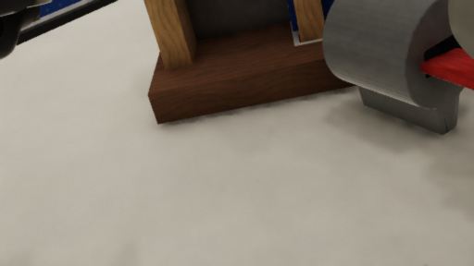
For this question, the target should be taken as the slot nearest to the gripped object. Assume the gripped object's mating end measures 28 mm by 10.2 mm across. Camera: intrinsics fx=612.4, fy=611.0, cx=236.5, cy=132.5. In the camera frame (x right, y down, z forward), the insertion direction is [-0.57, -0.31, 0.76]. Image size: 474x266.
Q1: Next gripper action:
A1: Roll the gripped object 8° anticlockwise, as seen from its back end. Move the gripped object 4.5 mm toward the top of the picture and 5.6 mm away from the viewer. Then push it straight in.
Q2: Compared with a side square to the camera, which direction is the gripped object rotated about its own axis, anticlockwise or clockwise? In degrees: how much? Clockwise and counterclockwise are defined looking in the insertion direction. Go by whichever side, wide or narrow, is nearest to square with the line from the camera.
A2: 25° anticlockwise
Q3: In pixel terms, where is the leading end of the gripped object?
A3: [438, 59]
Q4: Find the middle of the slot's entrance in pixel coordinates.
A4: [446, 52]
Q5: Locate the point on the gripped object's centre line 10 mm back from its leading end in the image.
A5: [454, 63]
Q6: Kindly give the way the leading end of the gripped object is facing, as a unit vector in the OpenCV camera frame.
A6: [-0.56, -0.29, 0.78]
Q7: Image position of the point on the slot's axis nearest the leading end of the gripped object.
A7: [447, 52]
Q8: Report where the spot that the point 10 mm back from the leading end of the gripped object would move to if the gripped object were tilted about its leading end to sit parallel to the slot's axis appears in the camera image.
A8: [454, 64]
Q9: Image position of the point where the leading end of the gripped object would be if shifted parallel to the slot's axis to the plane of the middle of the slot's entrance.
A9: [437, 59]
